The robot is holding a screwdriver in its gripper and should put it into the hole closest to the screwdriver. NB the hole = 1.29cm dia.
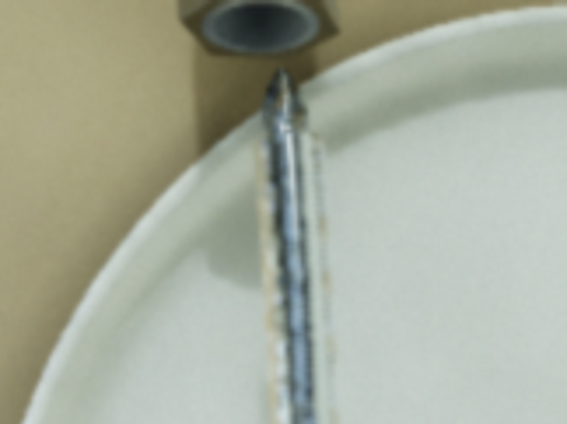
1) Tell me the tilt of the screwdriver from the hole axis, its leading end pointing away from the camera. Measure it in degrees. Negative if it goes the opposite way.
-6
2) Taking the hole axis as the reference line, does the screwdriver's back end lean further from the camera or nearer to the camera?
further
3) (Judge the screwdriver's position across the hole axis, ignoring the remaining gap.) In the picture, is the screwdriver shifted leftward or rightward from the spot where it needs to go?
It's shifted rightward.
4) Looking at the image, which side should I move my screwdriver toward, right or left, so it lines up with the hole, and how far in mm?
Left, 2 mm
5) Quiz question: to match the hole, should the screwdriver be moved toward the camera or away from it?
Toward it
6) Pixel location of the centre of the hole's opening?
(260, 26)
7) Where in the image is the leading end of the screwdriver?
(281, 68)
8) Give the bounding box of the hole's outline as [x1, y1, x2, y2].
[212, 2, 308, 48]
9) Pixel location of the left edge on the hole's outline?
(212, 28)
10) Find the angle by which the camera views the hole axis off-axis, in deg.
59
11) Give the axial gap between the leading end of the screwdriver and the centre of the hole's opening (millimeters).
6
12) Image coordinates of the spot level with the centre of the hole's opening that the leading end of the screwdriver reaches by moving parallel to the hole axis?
(278, 35)
